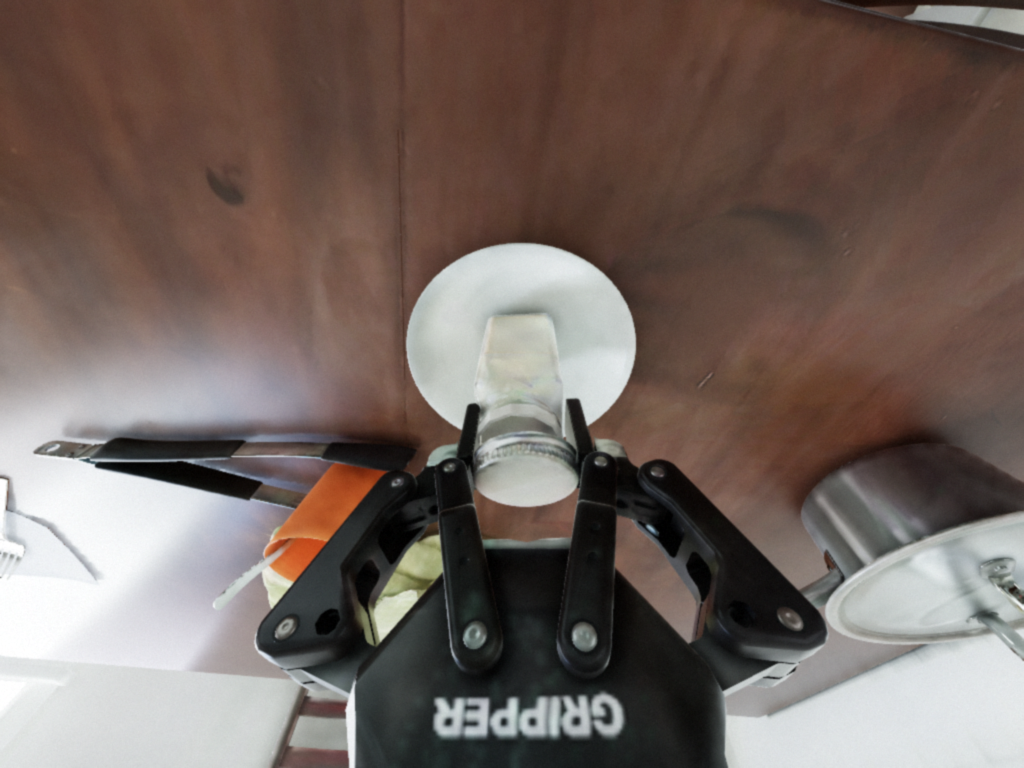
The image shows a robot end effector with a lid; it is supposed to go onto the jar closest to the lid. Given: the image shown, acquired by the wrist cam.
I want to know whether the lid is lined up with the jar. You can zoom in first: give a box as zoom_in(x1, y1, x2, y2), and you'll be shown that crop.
zoom_in(420, 370, 590, 540)
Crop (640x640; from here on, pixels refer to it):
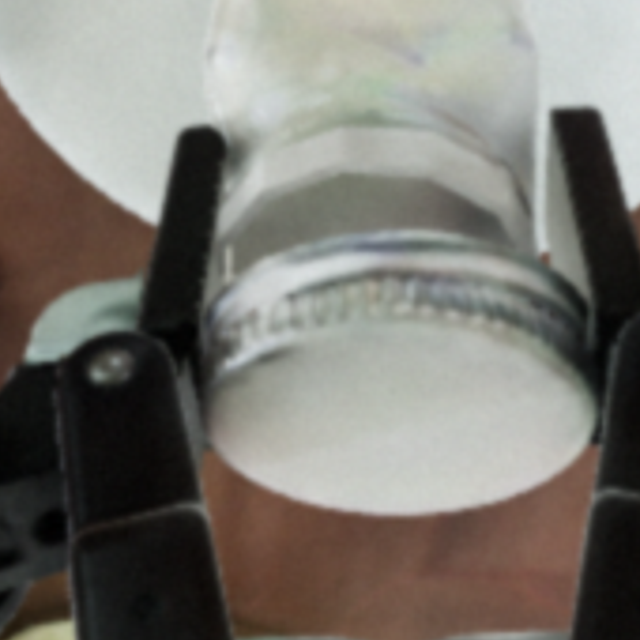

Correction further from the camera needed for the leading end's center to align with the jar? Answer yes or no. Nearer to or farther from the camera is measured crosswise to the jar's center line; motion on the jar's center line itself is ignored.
no

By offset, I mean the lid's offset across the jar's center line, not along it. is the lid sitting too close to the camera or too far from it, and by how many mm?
too far from the camera, 1.6 mm

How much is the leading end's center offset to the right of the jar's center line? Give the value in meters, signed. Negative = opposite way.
0.0027

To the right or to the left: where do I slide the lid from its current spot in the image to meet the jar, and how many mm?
To the left, 2.7 mm

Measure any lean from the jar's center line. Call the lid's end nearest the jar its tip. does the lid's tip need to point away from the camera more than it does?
yes
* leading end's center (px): (397, 346)
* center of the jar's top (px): (373, 289)
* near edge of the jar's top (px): (373, 161)
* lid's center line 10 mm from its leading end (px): (398, 428)
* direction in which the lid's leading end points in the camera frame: [0.02, -0.71, 0.71]
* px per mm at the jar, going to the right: 8.6
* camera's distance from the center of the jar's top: 15.1 cm
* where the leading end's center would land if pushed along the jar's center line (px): (397, 299)
